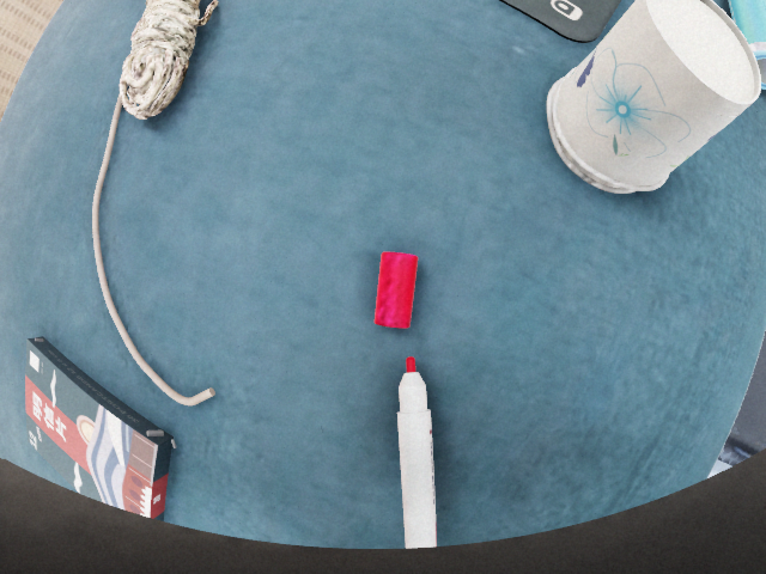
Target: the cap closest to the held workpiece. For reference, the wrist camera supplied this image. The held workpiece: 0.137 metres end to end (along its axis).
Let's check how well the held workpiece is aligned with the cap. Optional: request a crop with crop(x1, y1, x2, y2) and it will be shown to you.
crop(350, 290, 500, 440)
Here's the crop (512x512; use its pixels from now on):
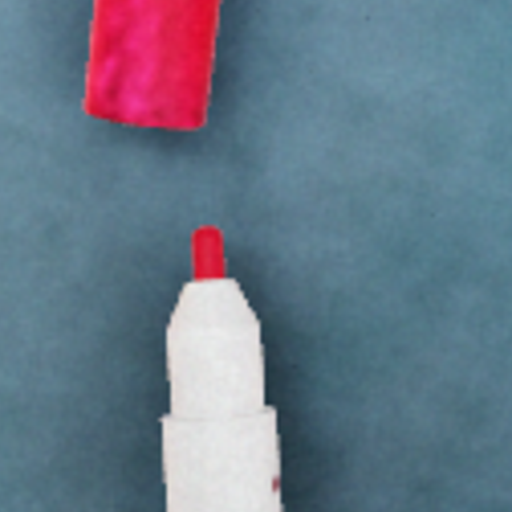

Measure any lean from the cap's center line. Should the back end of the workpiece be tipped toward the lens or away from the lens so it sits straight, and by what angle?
Away from the lens, 15.1°

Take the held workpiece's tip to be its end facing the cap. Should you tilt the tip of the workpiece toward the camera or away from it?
toward

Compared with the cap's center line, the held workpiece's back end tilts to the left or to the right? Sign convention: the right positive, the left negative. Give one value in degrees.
+10.5

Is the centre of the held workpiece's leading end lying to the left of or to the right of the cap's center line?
right

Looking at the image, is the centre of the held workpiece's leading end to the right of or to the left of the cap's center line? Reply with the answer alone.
right
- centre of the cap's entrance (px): [144, 118]
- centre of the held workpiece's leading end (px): [206, 226]
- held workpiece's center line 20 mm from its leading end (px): [216, 381]
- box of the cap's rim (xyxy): [91, 109, 197, 127]
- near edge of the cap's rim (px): [142, 124]
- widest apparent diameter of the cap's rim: 106 px
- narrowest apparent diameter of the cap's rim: 13 px
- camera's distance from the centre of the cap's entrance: 15.8 cm
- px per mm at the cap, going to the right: 7.8
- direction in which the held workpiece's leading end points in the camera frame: [-0.06, -0.97, 0.25]
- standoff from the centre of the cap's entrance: 13.0 mm
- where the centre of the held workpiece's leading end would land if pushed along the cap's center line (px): [218, 126]
